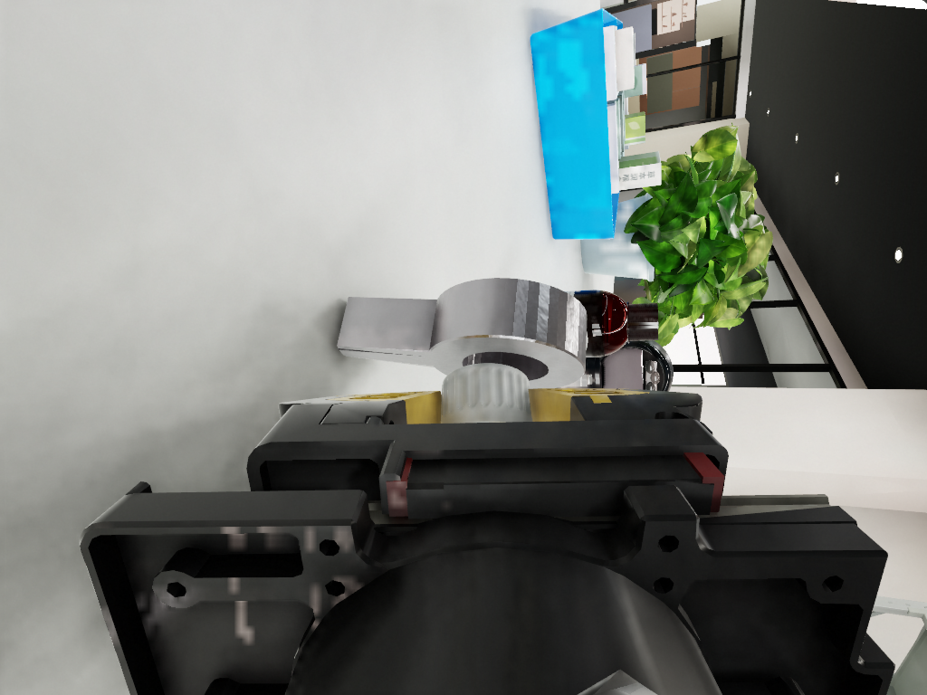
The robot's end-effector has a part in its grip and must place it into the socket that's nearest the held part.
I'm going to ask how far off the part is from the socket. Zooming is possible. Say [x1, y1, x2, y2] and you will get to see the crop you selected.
[370, 280, 610, 520]
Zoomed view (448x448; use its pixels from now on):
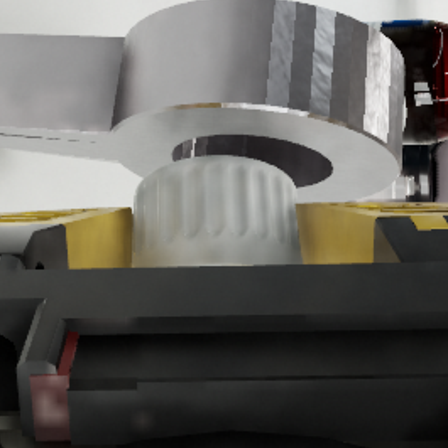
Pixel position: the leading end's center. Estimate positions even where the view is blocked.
[214, 189]
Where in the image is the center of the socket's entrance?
[251, 164]
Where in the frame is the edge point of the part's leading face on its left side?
[134, 190]
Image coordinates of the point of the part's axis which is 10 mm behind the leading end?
[216, 240]
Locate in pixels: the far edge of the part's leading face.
[214, 222]
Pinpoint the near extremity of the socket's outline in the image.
[255, 135]
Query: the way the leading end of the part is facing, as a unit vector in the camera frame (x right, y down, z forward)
[-0.01, -0.86, 0.50]
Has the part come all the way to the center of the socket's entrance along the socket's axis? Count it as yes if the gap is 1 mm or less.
No
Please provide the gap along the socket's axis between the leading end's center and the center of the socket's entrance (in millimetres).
8
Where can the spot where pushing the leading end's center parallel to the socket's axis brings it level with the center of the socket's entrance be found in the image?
[219, 150]
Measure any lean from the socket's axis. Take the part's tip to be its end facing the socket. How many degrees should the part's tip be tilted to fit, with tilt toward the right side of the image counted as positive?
7°
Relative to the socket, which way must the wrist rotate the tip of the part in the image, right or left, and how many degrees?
Right, 7 degrees
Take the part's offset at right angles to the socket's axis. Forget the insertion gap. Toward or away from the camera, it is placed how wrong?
Too much toward the camera
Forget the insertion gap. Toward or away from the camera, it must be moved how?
Away from the camera
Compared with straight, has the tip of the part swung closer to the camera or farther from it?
farther
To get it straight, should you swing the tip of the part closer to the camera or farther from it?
closer
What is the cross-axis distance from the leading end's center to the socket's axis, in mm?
8
